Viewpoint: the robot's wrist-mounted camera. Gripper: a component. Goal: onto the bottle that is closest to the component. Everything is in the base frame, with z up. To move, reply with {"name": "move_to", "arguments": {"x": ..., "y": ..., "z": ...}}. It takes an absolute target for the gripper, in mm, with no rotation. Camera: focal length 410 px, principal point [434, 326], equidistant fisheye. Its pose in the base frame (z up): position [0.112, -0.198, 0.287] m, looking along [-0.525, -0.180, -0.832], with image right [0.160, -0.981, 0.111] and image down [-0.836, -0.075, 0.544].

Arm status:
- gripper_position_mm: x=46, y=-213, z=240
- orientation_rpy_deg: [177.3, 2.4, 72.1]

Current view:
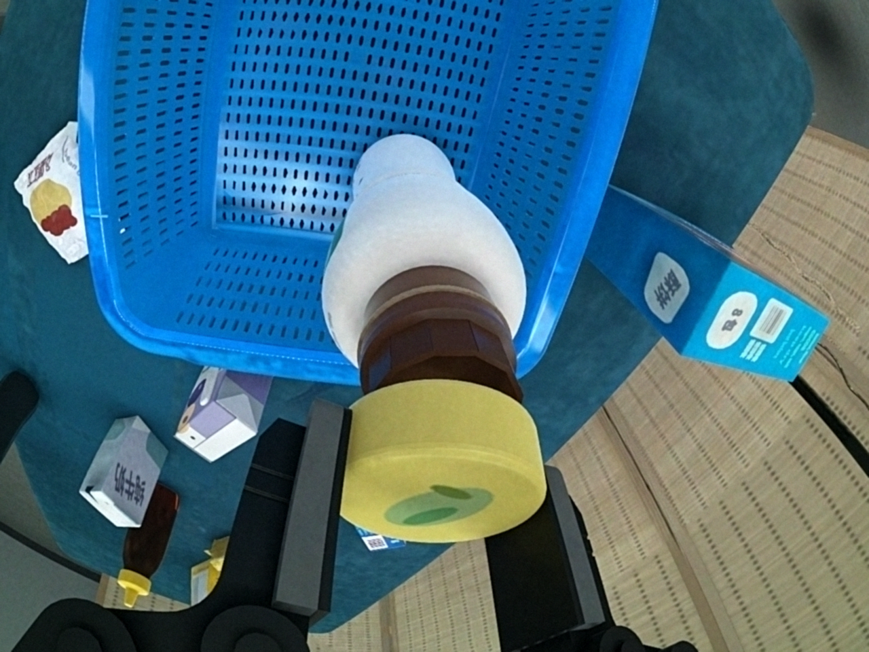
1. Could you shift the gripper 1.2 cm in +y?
{"name": "move_to", "arguments": {"x": 46, "y": -201, "z": 240}}
